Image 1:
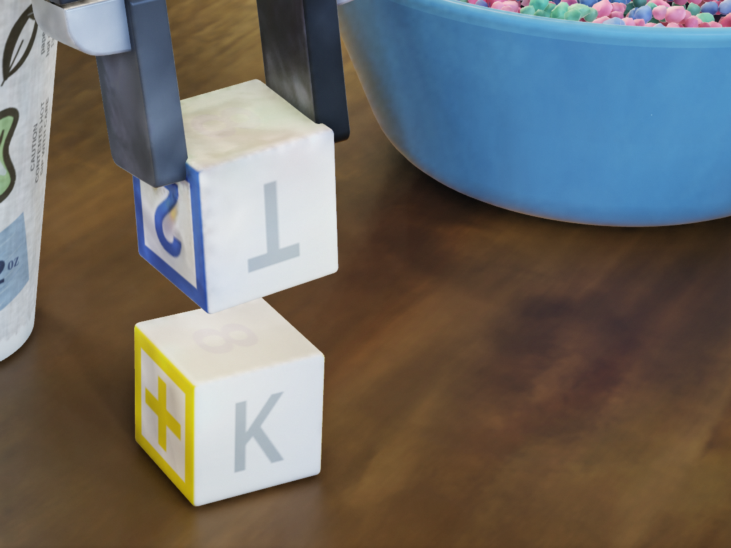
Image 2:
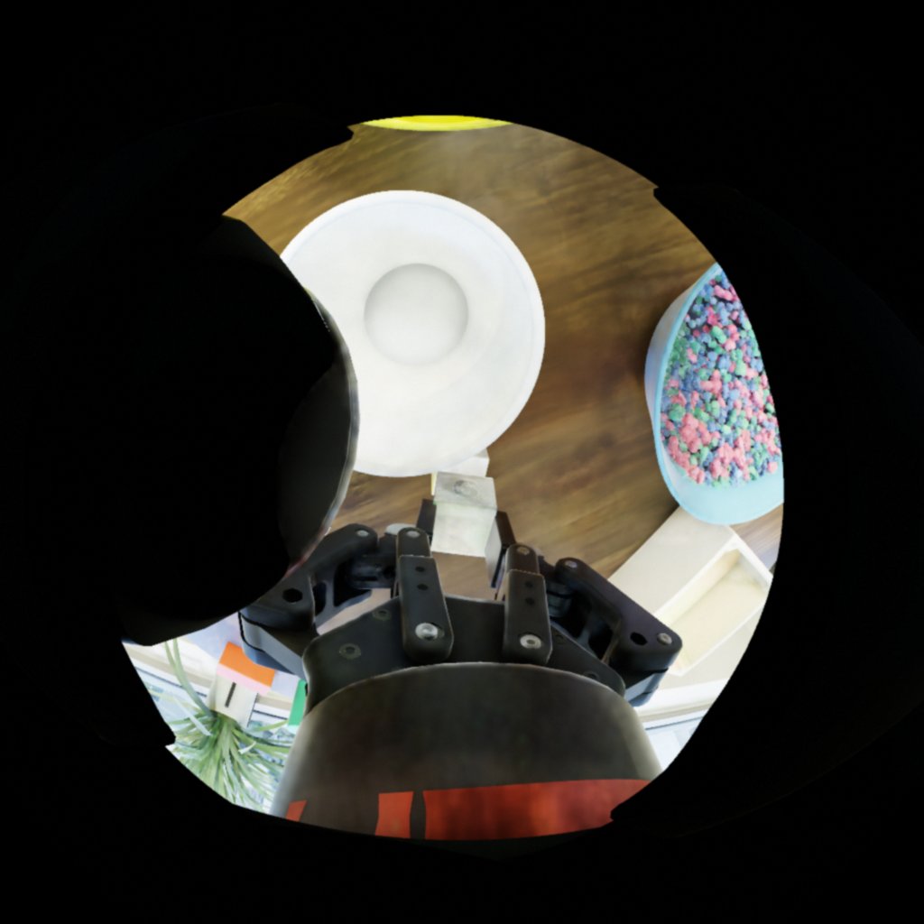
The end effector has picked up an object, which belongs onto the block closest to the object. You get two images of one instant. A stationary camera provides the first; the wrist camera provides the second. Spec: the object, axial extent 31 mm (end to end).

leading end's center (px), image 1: [237, 264]
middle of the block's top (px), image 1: [228, 337]
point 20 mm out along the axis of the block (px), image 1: [229, 249]
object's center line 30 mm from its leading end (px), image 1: [229, 128]
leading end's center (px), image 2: [461, 497]
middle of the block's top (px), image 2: [459, 477]
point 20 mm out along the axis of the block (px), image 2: [461, 495]
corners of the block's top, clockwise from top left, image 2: [439, 451], [490, 459], [479, 502], [430, 495]
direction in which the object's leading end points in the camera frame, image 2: [0.02, -0.43, 0.90]
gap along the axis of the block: 18 mm
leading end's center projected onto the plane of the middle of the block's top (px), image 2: [460, 481]
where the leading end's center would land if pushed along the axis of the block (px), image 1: [236, 342]
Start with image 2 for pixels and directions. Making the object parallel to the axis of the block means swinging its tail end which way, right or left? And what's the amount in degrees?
right, 4°
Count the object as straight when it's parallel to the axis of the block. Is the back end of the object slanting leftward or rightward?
It slants leftward.
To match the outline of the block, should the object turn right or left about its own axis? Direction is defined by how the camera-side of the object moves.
right
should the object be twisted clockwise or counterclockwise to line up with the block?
clockwise
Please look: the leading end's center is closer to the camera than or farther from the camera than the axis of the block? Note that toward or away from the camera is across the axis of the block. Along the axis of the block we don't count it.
farther
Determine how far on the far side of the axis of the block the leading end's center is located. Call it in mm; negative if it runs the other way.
3
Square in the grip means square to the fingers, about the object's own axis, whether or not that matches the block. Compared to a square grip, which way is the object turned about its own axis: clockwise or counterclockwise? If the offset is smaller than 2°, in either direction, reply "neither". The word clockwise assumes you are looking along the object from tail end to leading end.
counterclockwise
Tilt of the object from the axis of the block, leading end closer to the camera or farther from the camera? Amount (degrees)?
farther, 1°
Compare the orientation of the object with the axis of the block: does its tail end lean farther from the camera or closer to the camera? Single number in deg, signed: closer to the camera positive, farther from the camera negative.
1
